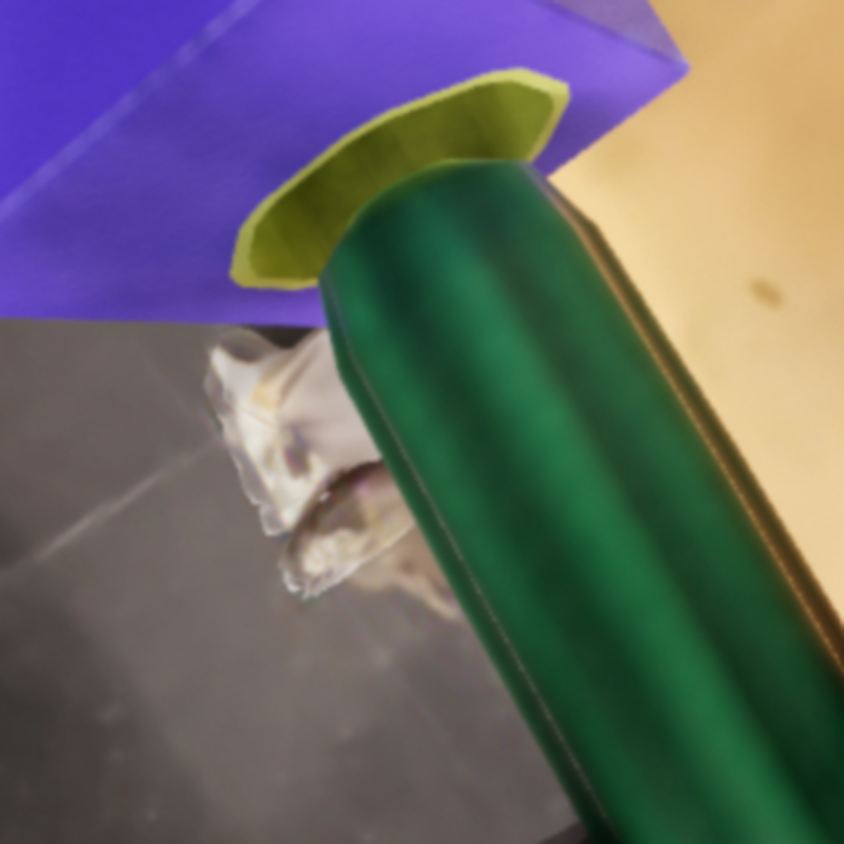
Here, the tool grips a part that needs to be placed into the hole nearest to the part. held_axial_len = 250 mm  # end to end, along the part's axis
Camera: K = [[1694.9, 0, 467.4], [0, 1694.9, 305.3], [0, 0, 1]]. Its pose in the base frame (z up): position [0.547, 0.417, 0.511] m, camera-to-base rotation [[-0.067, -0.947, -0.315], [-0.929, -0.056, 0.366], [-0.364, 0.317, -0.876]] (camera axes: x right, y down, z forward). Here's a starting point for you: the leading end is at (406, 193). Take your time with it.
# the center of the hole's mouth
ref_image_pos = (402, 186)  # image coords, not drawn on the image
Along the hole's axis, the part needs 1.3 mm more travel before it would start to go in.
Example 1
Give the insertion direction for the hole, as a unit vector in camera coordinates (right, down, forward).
[-0.48, -0.84, 0.26]
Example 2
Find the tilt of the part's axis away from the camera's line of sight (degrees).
77
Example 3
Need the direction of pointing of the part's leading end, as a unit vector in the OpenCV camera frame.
[-0.49, -0.86, 0.16]
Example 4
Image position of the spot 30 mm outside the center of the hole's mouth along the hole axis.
(590, 516)
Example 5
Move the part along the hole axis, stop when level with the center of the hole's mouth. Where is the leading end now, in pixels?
(398, 179)
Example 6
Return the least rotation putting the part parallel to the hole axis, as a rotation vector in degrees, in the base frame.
[-3, 5, 3]
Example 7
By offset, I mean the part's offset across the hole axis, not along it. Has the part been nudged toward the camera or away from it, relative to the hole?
Toward it
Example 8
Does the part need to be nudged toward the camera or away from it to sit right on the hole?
Away from it
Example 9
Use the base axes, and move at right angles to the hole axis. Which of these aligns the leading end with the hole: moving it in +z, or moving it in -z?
-z
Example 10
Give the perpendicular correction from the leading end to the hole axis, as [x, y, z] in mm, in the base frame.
[-0.9, 0.4, -1.5]
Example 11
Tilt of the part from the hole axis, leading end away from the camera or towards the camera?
Towards
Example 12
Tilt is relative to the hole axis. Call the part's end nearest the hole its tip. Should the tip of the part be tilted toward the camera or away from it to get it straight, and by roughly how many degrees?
Away from the camera, 6°
